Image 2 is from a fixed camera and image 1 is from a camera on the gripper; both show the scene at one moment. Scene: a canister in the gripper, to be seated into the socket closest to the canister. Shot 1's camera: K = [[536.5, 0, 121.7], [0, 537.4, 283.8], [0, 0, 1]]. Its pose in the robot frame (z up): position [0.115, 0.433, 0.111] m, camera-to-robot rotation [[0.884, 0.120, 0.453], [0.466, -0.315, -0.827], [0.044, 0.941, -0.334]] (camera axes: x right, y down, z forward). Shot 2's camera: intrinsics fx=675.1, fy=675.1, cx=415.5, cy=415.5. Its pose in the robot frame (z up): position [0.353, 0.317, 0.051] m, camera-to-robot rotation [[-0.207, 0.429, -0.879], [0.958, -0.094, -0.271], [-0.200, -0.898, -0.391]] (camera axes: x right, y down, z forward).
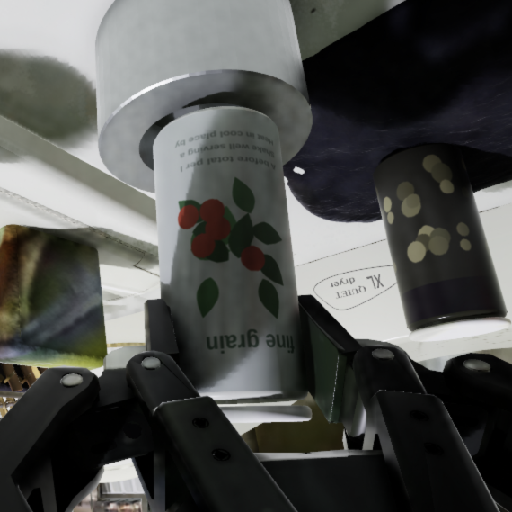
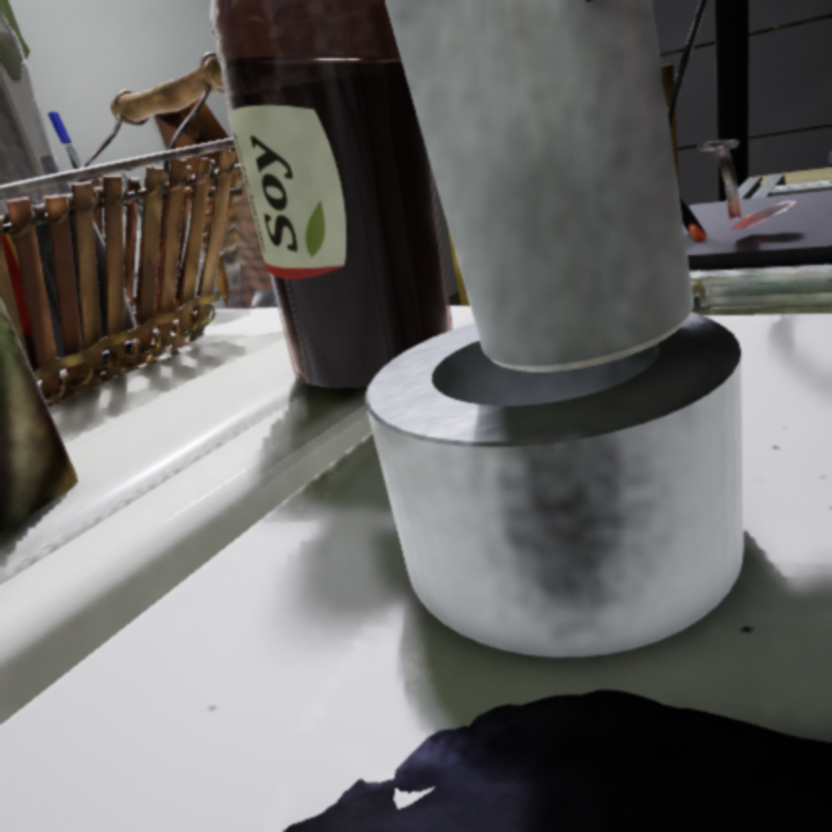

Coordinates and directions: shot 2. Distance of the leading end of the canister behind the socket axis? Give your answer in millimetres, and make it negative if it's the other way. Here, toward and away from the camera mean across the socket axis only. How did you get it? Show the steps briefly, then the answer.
Shot 2: leading end at (585, 332), socket at (540, 358)
Shot 1: leading end at (214, 138), socket at (203, 145)
Let g be the gap along the axis, d the offset away from shot 2's camera, and s the offset to the right in shot 2
s ≈ 9.6 mm
In shot 2 it looks 4.0 mm out along the axis: 0.94 g + 0.34 d - 0.01 s = 4.0
In shot 1 it looks 4.1 mm across the axis (right is positive): -0.81 d + 0.59 s = 4.1
Solving: g = 3.7 mm, d = 1.9 mm
So: 1.9

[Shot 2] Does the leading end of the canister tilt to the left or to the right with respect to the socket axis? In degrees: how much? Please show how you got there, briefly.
Leading end at (585, 332)
50 mm back along its center line: (527, 67)
If it were straight, that would be at (556, 59)
The difference has a component of 30.1 px to the left
At about 5.96 px/mm, that's 30.1 / 5.96 = 5.1 mm
Its back end leans asin(5.1 / 50) = 6° that way, so its leading end points to the right
So: 6° right
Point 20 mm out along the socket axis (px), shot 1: (208, 195)
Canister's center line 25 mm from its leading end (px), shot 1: (219, 208)
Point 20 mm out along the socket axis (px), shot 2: (527, 262)
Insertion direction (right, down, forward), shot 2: [0.20, 0.90, 0.39]
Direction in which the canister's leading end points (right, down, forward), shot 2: [0.30, 0.87, 0.38]
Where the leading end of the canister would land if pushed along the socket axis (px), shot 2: (587, 348)
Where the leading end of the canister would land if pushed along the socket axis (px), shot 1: (213, 128)

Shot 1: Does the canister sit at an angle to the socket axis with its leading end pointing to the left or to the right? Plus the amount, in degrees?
3° right

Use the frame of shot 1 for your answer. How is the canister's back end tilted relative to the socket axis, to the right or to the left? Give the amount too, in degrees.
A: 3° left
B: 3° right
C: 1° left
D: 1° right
A
